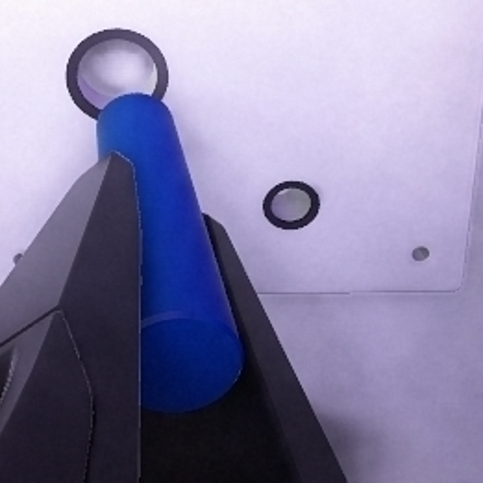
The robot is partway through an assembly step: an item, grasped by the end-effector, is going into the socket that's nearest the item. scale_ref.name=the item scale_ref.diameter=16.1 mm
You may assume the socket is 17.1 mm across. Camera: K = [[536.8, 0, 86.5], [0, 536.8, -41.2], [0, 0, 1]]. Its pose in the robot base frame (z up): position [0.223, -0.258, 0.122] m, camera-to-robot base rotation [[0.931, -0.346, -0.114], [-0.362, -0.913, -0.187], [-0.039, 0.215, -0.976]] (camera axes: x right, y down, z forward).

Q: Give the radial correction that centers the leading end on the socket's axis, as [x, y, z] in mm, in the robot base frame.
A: [-0.4, 9.2, 0.0]
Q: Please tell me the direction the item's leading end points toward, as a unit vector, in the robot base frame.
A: [-0.03, 0.09, -1.00]
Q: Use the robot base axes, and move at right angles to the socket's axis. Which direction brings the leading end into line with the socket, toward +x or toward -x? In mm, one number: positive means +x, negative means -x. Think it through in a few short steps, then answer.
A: Move to the right ≈ -3.1 mm, along [0.96, -0.29, 0.00]
Move away from the viewer ≈ -8.7 mm, along [-0.29, -0.96, 0.00]
x: -3.1 × 0.96 + -8.7 × -0.29 = -0.5 mm
Answer: -0.5
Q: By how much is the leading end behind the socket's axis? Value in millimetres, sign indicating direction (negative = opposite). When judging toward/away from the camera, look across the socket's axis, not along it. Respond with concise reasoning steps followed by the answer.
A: Leading end at (134, 126), socket at (116, 77)
Gap along the axis ≈ 5.2 mm
Pushed straight in, it lands at (133, 113)
Its miss has a component of 37.2 px away from the viewer
Scale that way ≈ 4.29 px/mm
Offset = 37.2 / 4.29 = 8.7 mm
Answer: 8.7
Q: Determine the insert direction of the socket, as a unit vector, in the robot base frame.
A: [0.00, 0.00, -1.00]
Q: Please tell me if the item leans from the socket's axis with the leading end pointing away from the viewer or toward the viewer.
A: Toward
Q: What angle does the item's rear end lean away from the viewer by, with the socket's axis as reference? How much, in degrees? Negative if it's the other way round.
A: 4
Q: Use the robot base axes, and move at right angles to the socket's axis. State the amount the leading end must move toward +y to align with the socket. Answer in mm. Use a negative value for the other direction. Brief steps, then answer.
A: Move to the right ≈ -3.1 mm, along [0.96, -0.29, 0.00]
Move away from the viewer ≈ -8.7 mm, along [-0.29, -0.96, 0.00]
y: -3.1 × -0.29 + -8.7 × -0.96 = 9.3 mm
Answer: 9.3
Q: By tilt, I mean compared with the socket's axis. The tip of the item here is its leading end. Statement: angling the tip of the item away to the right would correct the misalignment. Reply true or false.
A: true
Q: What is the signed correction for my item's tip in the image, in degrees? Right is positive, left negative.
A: 3°
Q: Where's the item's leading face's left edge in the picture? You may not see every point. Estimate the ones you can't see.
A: (96, 129)
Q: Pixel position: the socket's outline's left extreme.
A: (76, 79)
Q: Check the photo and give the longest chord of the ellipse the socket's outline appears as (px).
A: 80 px
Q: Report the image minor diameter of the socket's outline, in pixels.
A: 75 px
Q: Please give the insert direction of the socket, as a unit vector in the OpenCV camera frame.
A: [0.04, -0.22, 0.98]
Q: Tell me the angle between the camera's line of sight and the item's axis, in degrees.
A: 34°
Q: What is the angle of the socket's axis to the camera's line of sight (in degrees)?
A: 25°
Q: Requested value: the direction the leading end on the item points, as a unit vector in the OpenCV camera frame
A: [-0.02, -0.29, 0.96]
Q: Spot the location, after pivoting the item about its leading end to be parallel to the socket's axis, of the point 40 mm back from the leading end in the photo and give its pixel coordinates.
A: (149, 280)
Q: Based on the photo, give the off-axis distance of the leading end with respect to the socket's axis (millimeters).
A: 9.2 mm
